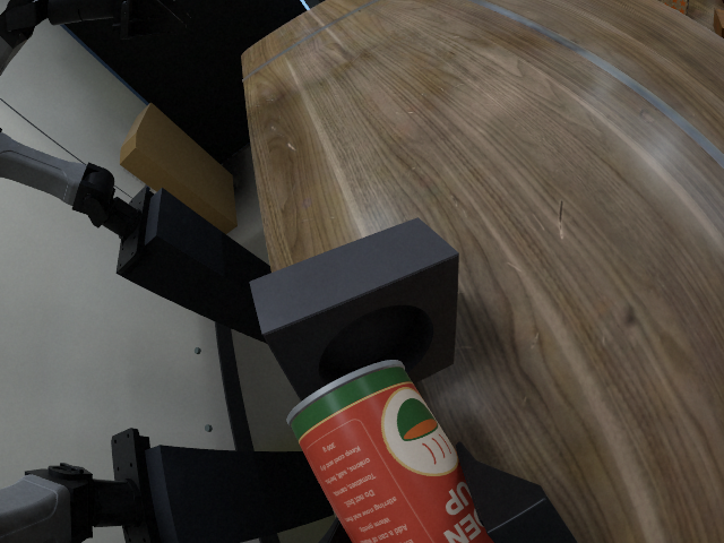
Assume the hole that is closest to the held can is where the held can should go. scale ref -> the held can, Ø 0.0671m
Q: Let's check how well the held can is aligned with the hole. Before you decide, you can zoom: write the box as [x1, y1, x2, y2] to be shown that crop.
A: [100, 193, 450, 543]
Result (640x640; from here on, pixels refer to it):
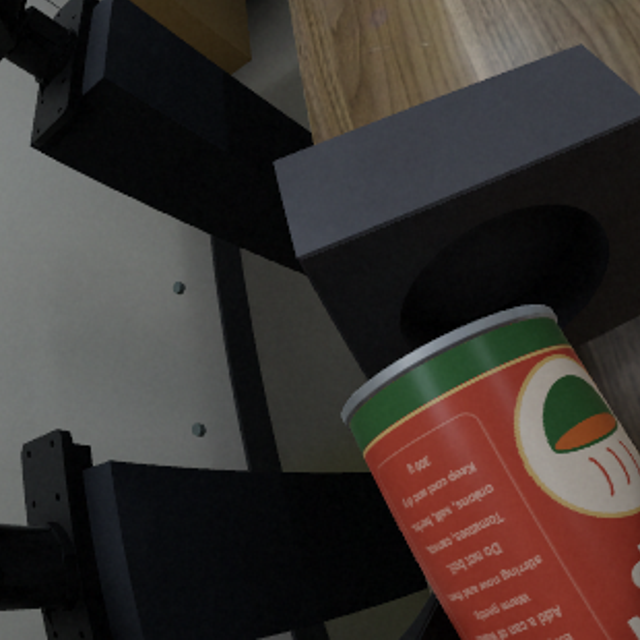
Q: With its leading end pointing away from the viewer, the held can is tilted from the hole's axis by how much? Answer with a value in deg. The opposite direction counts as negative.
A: -18.1
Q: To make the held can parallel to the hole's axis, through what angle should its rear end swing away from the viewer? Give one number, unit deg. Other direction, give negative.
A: -18.1
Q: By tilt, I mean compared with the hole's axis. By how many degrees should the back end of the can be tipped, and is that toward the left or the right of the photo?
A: 1.7°, toward the left.
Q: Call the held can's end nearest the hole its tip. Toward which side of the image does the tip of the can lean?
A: Left
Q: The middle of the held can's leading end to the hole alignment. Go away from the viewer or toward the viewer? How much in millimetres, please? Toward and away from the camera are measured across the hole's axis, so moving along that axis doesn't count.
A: 1 mm toward
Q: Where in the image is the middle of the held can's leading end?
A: [449, 369]
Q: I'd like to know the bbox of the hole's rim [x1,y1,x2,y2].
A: [399, 204, 609, 368]
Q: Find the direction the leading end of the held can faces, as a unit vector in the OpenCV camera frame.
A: [-0.47, -0.73, 0.50]
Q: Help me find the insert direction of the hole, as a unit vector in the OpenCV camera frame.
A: [-0.38, -0.54, 0.75]
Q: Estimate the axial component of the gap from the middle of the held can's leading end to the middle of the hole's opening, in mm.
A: 12
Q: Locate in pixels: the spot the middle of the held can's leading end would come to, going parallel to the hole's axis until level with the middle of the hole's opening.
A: [435, 337]
